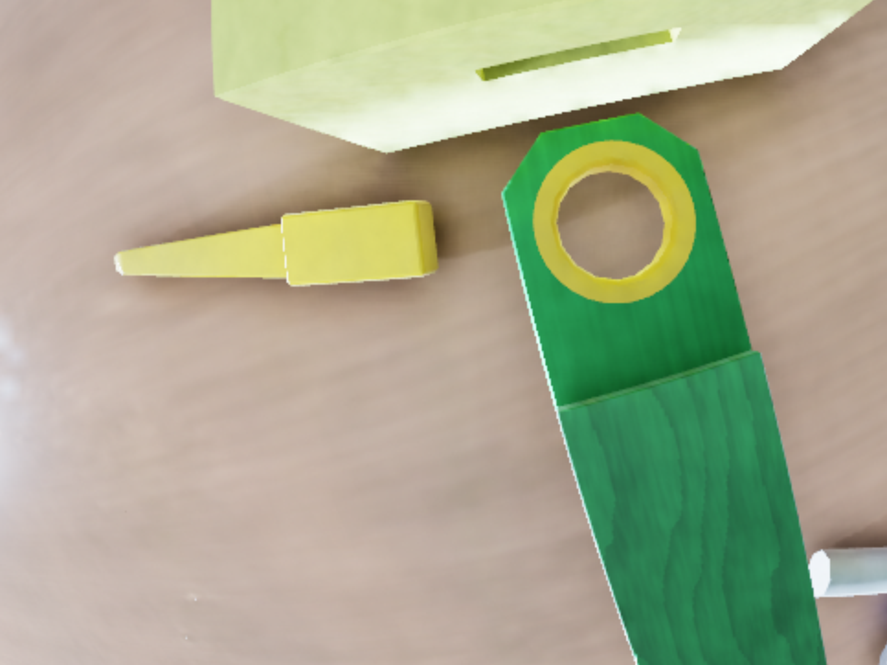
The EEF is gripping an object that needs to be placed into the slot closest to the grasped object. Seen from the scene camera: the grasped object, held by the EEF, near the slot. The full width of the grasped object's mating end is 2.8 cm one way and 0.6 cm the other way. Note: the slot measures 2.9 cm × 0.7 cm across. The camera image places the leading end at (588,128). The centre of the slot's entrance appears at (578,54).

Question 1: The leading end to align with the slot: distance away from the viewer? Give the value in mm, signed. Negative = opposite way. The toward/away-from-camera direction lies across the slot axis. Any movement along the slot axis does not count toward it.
-3
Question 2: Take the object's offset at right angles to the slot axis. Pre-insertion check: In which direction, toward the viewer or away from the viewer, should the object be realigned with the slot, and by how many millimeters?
Toward the viewer, 3 mm
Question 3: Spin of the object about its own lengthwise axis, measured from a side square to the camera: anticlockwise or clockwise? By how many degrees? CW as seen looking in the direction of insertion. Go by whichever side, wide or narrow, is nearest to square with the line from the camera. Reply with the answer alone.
10.2° clockwise
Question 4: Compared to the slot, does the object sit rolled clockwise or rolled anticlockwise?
clockwise
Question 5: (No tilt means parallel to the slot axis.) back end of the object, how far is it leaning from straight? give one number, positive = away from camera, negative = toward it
-6.6°
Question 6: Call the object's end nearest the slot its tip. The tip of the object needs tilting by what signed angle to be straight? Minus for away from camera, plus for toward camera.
+6.6°
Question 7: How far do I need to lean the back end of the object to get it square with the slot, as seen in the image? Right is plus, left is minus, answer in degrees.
-1.8°
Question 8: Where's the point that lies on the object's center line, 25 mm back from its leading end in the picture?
(632,300)
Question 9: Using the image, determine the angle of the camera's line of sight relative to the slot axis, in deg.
74.3
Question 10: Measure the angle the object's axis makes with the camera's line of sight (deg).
75.1
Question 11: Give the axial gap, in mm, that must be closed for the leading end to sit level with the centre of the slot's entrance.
10 mm
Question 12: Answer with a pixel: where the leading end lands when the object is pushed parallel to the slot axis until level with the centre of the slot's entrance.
(573,60)
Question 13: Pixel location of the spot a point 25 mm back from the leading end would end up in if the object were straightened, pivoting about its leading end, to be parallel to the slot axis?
(626,299)
